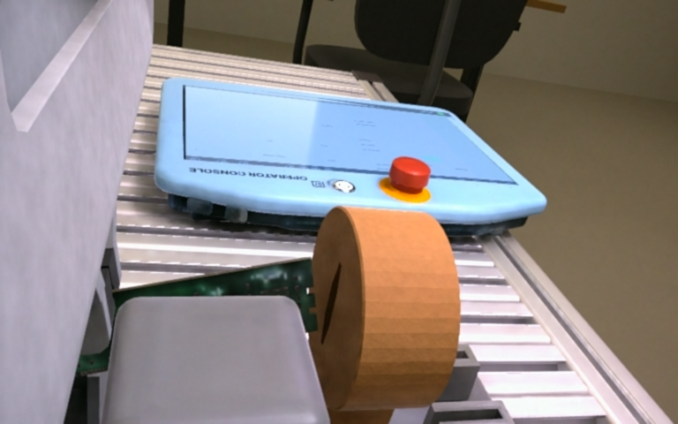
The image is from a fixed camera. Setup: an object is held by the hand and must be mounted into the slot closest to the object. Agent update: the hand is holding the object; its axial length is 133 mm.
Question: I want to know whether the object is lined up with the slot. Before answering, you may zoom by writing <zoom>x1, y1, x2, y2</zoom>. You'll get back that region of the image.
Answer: <zoom>90, 94, 420, 424</zoom>
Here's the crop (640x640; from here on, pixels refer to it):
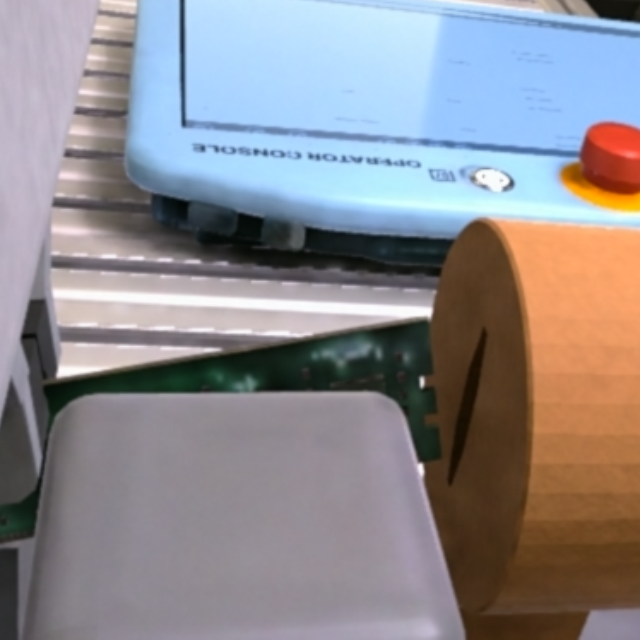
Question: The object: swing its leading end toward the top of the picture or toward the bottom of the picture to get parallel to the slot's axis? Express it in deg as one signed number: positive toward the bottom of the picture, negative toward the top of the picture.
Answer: 12
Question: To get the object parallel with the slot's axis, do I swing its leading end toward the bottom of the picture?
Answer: yes
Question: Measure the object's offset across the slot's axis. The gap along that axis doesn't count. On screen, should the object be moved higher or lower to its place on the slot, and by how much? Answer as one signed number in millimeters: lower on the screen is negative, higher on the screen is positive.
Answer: -3.1 mm
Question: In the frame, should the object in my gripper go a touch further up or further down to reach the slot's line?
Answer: down
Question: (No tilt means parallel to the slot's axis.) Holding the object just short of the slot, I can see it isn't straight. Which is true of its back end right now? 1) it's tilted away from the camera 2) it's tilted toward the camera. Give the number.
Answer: 1
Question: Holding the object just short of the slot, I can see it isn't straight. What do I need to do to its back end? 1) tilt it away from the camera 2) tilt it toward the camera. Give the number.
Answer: 2
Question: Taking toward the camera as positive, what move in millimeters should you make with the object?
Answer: -3.0 mm
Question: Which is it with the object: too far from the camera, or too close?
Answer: Too close to the camera, 3.0 mm.
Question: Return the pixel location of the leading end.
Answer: [435, 389]
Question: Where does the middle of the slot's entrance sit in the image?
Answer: [466, 409]
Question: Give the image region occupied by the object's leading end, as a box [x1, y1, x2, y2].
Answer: [427, 314, 442, 458]
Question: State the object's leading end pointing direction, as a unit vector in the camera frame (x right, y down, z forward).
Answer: [0.97, -0.16, 0.16]
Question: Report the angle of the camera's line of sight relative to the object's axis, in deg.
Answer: 85°
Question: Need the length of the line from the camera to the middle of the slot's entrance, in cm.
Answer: 18.2 cm
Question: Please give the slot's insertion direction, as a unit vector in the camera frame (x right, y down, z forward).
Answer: [0.96, 0.06, 0.28]
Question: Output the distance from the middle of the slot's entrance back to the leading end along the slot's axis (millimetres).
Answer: 6.1 mm
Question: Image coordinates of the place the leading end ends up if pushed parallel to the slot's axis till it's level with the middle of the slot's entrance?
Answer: [471, 390]
